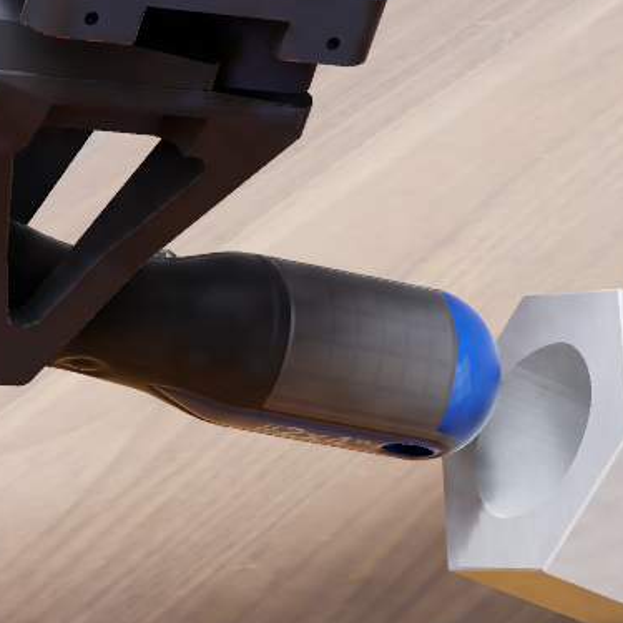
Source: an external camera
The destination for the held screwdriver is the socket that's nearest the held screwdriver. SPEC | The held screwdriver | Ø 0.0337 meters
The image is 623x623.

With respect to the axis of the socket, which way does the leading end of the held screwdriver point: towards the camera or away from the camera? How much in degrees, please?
towards, 2°
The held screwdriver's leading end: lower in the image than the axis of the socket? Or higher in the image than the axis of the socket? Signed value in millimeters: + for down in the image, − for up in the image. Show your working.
Leading end at [486, 386], socket at [532, 429]
Gap along the axis ≈ 10.8 mm
Pushed straight in, it lands at [529, 405]
Its miss has a component of 21.6 px up in the image
Scale that way ≈ 5.09 px/mm
Offset = 21.6 / 5.09 = 4.2 mm
=> -4.2
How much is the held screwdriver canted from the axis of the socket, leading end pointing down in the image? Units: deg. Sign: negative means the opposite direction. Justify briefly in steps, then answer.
Leading end at [486, 386]
50 mm back along its center line: [259, 343]
If it were straight, that would be at [277, 299]
The difference has a component of 47.7 px down in the image
At about 5.28 px/mm, that's 47.7 / 5.28 = 9.0 mm
Its rear end leans asin(9.0 / 50) = 10° that way, so its leading end points up in the image
=> -10
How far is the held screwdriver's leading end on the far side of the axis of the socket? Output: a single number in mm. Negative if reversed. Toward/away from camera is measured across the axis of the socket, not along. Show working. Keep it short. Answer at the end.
Leading end at [486, 386], socket at [532, 429]
Gap along the axis ≈ 10.8 mm
Pushed straight in, it lands at [529, 405]
Its miss has a component of 12.0 px away from the camera
Scale that way ≈ 2.7 px/mm
Offset = 12.0 / 2.7 = 4.4 mm
=> 4.4
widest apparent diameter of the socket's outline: 186 px
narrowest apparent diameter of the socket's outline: 99 px
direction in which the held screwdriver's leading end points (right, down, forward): [0.86, 0.17, 0.48]
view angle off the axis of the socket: 58°
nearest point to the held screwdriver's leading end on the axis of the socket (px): [488, 411]
